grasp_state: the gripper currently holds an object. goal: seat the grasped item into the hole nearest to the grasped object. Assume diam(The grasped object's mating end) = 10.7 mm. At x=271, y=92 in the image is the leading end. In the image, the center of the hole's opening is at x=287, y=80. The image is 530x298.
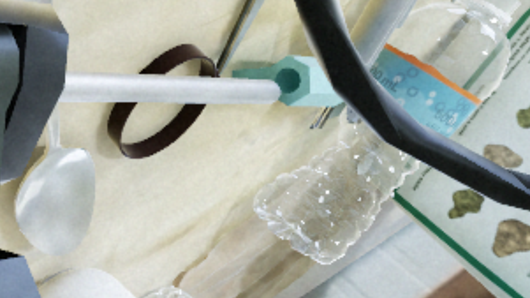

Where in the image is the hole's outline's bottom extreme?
x=287, y=93

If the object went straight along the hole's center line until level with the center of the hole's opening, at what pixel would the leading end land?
x=287, y=92

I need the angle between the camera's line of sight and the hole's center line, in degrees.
26

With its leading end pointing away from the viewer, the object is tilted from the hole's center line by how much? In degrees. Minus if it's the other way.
-1

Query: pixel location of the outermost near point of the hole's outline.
x=300, y=81

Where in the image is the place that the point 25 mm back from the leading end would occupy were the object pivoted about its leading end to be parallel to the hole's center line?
x=242, y=91

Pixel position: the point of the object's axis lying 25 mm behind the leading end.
x=241, y=91
